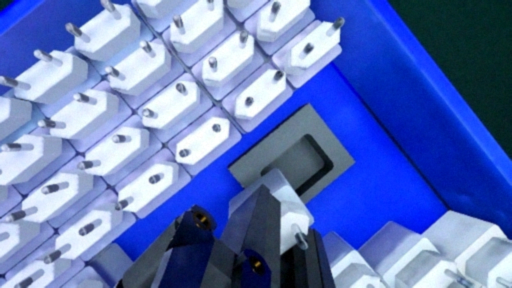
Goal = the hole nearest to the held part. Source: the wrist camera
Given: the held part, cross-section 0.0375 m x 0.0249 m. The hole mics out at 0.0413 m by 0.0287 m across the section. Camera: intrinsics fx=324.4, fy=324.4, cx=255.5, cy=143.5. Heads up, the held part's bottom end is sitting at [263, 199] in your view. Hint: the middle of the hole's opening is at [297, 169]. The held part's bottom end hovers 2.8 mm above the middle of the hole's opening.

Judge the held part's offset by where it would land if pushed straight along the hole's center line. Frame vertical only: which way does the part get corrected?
Toward the top

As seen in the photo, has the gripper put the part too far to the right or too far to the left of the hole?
It has put it too far to the left.

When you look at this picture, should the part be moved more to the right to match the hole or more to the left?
right

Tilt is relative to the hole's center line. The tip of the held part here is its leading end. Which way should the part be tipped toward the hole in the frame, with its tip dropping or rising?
dropping

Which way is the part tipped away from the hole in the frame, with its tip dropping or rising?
rising

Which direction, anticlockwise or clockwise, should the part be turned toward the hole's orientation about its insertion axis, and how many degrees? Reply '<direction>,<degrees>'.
anticlockwise,2.7

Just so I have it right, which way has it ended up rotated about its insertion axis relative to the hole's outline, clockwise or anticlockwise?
Clockwise
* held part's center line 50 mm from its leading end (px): [273, 230]
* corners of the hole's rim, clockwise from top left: [258, 172], [308, 131], [335, 166], [286, 207]
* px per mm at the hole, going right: 1.5
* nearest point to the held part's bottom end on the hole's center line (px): [298, 169]
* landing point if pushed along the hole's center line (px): [263, 198]
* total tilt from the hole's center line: 6.8°
